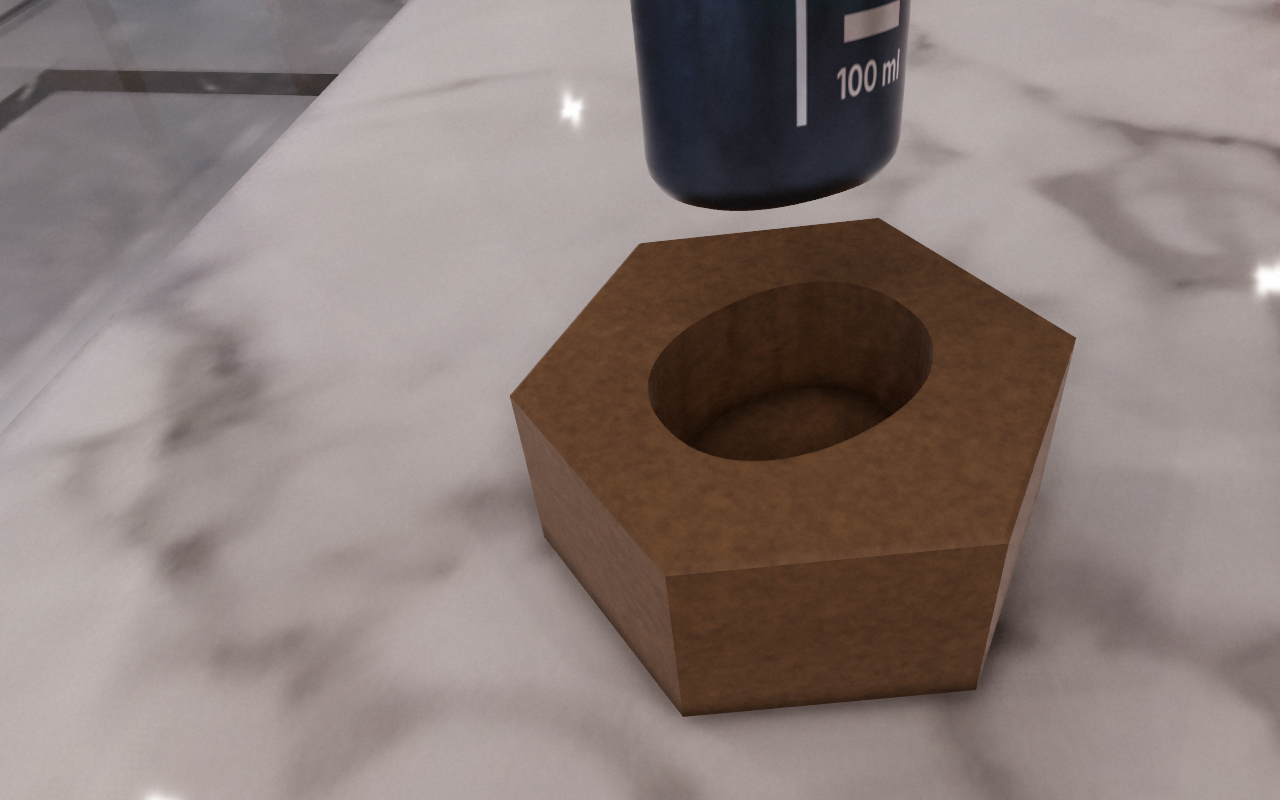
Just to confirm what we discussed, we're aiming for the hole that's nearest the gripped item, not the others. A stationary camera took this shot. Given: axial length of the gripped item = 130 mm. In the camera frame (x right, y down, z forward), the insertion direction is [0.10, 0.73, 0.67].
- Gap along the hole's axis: 20.0 mm

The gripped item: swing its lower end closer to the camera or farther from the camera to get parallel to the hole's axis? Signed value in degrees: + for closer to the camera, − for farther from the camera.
-10

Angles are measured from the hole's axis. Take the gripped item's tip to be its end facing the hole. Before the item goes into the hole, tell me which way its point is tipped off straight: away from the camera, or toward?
Toward

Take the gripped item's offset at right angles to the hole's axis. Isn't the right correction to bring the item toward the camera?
Yes

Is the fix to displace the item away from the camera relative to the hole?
No

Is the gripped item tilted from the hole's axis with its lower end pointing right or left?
Left

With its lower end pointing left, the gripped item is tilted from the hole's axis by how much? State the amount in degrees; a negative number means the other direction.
+2
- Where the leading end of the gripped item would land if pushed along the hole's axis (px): (773,287)
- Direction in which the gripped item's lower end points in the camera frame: [0.05, 0.84, 0.53]
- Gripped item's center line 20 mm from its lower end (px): (775,32)
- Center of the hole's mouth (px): (790,363)
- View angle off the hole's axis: 49°
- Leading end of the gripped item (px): (772,175)
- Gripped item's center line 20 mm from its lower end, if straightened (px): (770,41)
